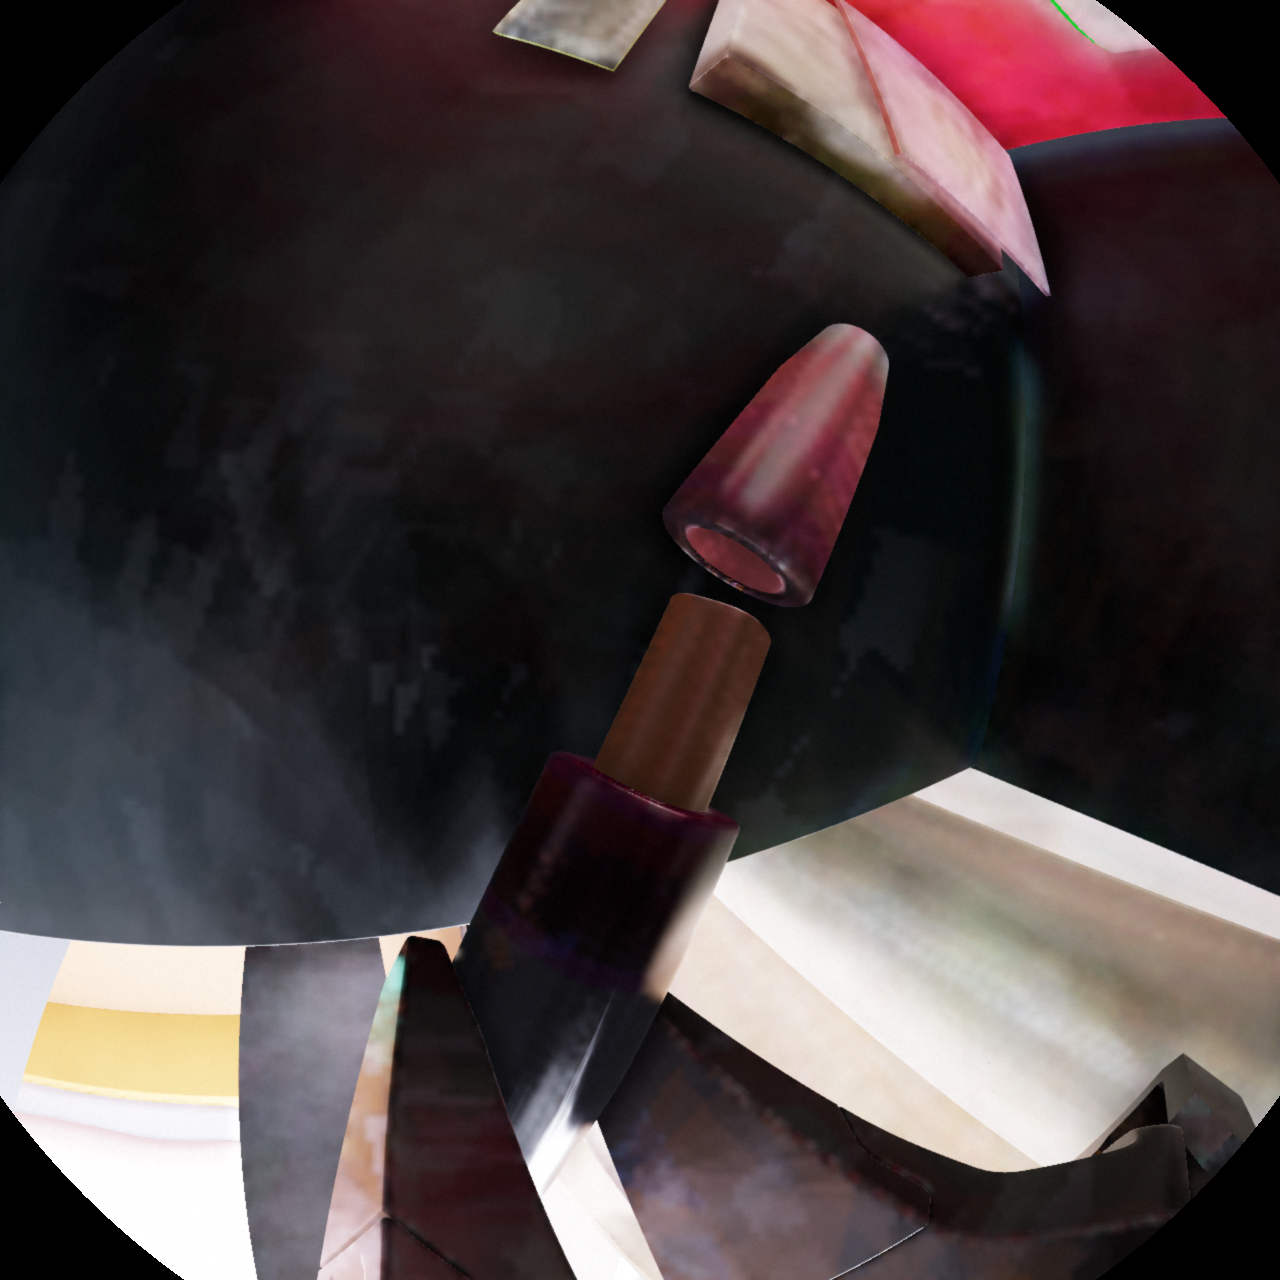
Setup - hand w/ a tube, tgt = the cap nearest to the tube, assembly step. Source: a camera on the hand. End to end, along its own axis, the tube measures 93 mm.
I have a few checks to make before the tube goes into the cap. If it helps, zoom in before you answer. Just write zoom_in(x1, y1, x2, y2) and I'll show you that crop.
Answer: zoom_in(420, 490, 920, 990)
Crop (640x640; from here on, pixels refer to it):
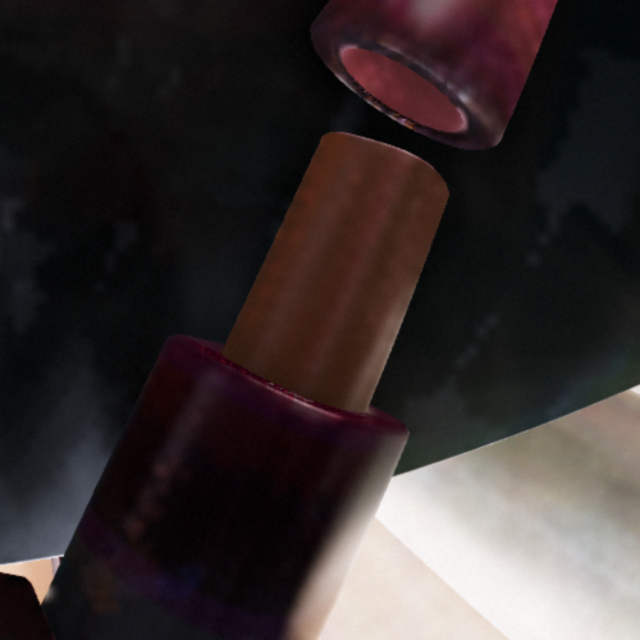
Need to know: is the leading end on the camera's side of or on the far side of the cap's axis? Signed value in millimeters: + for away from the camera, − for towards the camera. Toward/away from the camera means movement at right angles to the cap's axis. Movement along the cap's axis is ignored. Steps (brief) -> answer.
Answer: Leading end at [389, 161], cap at [401, 91]
Gap along the axis ≈ 6.2 mm
Pushed straight in, it lands at [426, 98]
Its miss has a component of 6.2 px towards the camera
Scale that way ≈ 3.65 px/mm
Offset = 6.2 / 3.65 = 1.7 mm
So: -1.7
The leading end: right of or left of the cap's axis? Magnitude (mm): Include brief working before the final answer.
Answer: Leading end at [389, 161], cap at [401, 91]
Gap along the axis ≈ 6.2 mm
Pushed straight in, it lands at [426, 98]
Its miss has a component of 24.6 px right
Scale that way ≈ 11.91 px/mm
Offset = 24.6 / 11.91 = 2.1 mm
So: right, 2.1 mm
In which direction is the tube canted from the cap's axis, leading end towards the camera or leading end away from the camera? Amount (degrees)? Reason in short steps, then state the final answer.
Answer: If it were straight, the tube would be seen about 78° from end-on
It's seen about 77° from end-on
Its back end leans 78 - 77 = 1° towards the camera, so its leading end points away from the camera
So: away, 1 deg
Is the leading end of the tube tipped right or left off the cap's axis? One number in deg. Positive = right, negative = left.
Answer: -9
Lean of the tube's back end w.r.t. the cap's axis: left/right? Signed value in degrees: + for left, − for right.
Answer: -9
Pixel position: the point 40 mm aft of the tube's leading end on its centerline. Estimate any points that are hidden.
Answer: [195, 601]
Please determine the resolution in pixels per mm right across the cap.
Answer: 11.7
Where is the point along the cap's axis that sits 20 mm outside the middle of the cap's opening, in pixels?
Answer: [277, 294]
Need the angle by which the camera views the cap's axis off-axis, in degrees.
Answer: 72 deg
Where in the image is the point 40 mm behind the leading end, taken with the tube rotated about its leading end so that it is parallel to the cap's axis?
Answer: [134, 564]
